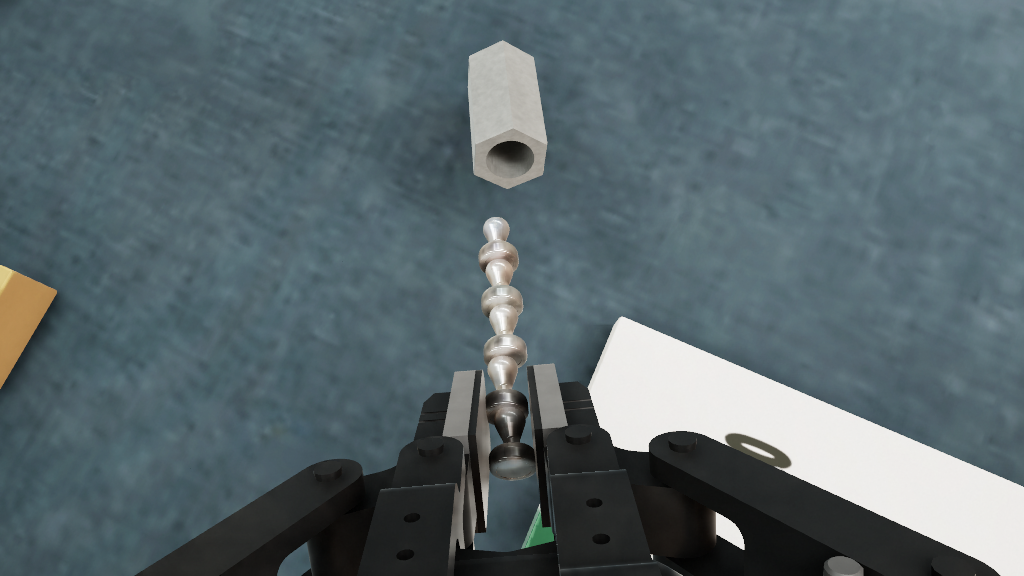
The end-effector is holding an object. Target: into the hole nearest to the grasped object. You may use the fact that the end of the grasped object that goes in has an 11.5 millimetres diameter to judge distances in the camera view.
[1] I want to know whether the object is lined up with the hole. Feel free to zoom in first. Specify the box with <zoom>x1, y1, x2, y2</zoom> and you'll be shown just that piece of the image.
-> <zoom>390, 100, 630, 340</zoom>
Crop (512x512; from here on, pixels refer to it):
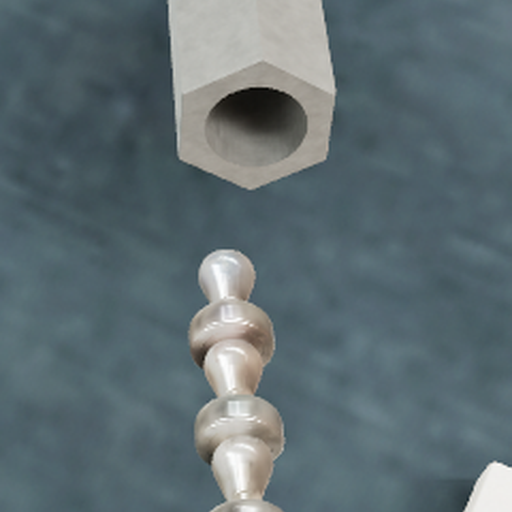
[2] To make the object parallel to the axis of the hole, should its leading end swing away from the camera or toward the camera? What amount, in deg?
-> 0°
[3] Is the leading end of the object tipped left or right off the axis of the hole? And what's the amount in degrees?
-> Right, 1°
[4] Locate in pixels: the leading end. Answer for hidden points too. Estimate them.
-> [225, 262]
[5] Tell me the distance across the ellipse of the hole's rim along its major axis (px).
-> 104 px
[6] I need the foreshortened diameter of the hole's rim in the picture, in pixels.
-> 79 px
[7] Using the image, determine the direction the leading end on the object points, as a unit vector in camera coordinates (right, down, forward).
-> [-0.06, -0.78, 0.63]
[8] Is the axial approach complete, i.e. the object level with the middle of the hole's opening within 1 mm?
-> No
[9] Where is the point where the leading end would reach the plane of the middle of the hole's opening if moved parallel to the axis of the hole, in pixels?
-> [214, 132]
